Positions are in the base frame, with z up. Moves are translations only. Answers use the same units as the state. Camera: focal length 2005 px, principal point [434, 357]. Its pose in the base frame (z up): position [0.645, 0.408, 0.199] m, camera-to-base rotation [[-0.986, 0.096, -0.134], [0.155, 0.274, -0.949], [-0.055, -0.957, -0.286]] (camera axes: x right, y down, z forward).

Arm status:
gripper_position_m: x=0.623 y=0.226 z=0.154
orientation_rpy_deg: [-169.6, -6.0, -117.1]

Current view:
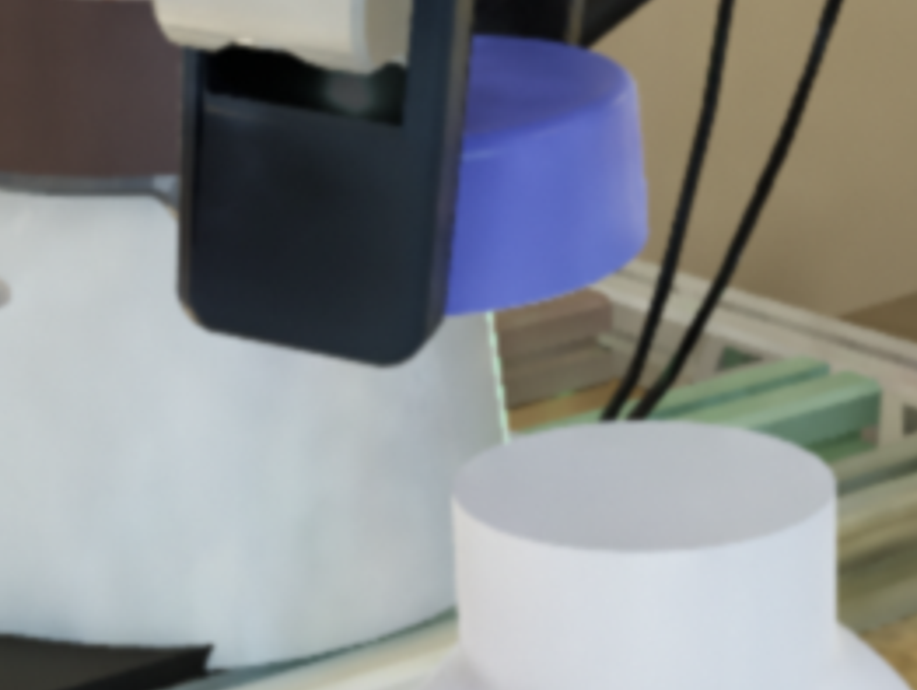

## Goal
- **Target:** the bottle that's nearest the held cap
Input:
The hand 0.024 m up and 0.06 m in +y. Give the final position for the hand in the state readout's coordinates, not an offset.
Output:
x=0.623 y=0.286 z=0.178
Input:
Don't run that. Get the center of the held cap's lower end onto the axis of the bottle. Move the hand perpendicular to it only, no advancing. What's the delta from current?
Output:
x=-0.017 y=0.010 z=0.000
